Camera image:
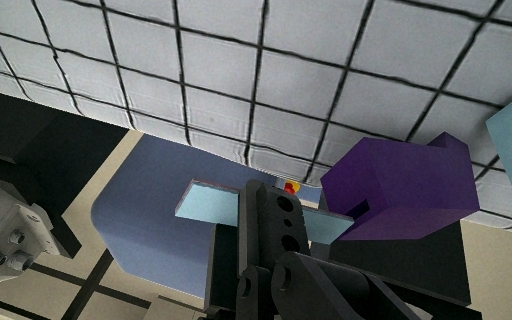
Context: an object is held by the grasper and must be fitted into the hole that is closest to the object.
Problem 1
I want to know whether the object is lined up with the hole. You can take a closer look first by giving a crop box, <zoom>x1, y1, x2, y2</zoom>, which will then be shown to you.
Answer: <zoom>200, 100, 420, 320</zoom>
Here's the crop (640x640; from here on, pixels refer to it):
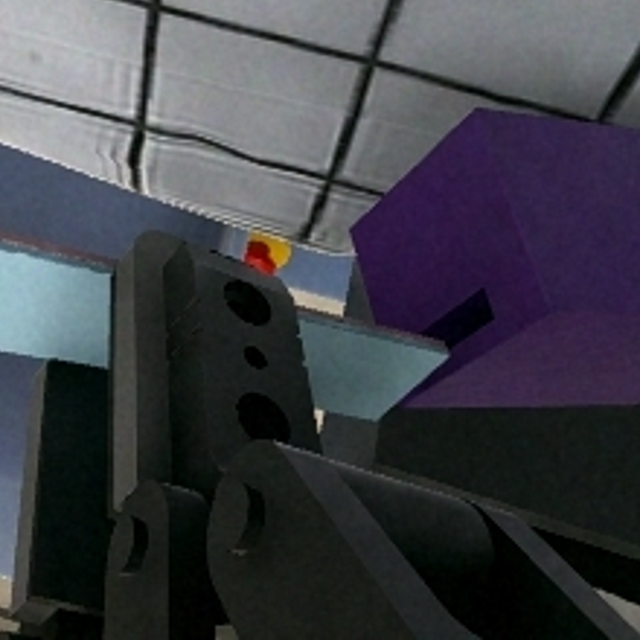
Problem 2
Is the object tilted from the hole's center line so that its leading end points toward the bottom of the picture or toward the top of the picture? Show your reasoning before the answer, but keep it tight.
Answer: Leading end at (408, 382)
50 mm back along its center line: (134, 322)
If it were straight, that would be at (115, 383)
The difference has a component of 60.6 px toward the top of the picture
At about 7.33 px/mm, that's 60.6 / 7.33 = 8.3 mm
Its rear end leans asin(8.3 / 50) = 10° that way, so its leading end points toward the bottom of the picture
Answer: down
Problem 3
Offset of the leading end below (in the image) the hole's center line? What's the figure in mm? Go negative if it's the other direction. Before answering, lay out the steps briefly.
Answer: Leading end at (408, 382), hole at (447, 331)
Gap along the axis ≈ 5.3 mm
Pushed straight in, it lands at (435, 382)
Its miss has a component of 50.7 px toward the bottom of the picture
Scale that way ≈ 6.31 px/mm
Offset = 50.7 / 6.31 = 8.0 mm
Answer: 8.0
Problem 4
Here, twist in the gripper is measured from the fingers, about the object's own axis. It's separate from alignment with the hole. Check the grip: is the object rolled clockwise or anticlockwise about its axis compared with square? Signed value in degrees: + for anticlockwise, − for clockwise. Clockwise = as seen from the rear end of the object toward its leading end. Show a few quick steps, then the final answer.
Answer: Across its leading end, its midline runs from (406, 375) to (411, 389)
Square in the fingers, that would run from (406, 375) to (411, 389)
So it's rolled about 0°
Answer: 0
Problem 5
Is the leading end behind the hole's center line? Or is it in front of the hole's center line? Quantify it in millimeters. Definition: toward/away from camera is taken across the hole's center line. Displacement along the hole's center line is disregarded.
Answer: 3.4 mm behind
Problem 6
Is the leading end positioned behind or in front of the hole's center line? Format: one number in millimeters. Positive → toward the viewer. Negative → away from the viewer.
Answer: -3.4
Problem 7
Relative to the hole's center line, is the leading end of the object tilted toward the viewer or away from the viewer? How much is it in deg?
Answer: 5° away
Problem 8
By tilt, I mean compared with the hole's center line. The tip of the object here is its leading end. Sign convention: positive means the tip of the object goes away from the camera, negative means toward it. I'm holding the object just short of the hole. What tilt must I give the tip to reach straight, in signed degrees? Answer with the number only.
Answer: -5
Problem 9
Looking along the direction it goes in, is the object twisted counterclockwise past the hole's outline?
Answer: Yes.
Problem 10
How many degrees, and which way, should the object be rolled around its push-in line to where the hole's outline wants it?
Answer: 12° clockwise.
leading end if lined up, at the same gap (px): (420, 331)
